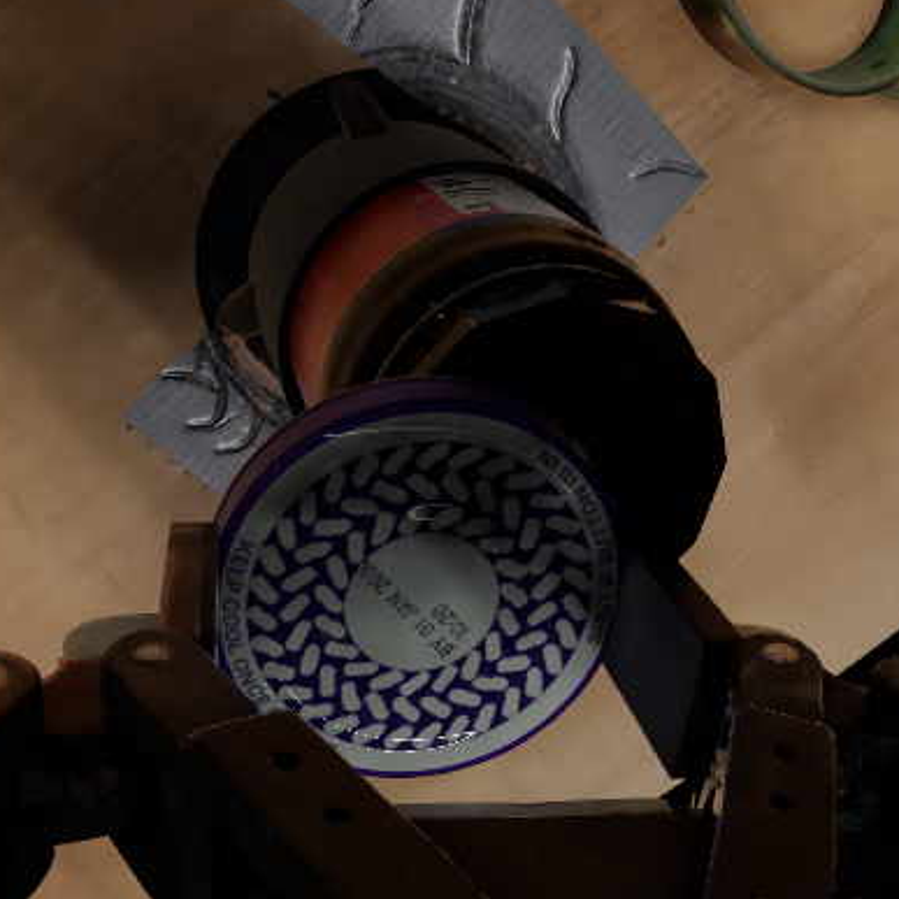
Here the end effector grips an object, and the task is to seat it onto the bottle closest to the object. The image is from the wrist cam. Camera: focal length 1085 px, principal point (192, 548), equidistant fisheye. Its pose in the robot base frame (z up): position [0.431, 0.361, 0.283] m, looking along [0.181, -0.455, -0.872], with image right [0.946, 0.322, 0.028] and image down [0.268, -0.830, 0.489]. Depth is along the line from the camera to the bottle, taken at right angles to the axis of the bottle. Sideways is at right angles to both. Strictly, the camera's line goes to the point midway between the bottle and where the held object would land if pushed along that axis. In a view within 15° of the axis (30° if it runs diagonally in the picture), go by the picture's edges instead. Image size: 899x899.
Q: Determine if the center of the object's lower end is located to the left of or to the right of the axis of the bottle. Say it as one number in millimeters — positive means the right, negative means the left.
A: -28.9
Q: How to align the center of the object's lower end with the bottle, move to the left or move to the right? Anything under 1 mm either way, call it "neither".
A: right
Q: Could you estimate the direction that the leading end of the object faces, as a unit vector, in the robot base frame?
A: [0.06, -0.05, -1.00]
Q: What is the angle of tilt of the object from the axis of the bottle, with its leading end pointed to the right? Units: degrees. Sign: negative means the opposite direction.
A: 0
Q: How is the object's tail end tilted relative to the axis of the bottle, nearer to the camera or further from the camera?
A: nearer
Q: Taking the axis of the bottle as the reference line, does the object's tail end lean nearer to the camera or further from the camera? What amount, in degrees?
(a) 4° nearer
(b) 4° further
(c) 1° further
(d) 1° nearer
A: a
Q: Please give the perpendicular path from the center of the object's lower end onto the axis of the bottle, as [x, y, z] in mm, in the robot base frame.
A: [18.1, 22.5, 0.0]
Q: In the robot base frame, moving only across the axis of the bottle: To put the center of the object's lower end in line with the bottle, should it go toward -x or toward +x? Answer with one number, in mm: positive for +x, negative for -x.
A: 18.1
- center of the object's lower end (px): (413, 578)
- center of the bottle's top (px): (562, 476)
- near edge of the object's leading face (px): (306, 407)
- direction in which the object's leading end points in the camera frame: [0.02, -0.43, 0.90]
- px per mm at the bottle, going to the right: 6.1
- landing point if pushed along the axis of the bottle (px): (407, 562)
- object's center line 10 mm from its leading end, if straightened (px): (426, 612)
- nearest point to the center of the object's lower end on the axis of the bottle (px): (572, 490)
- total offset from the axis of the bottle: 28.9 mm
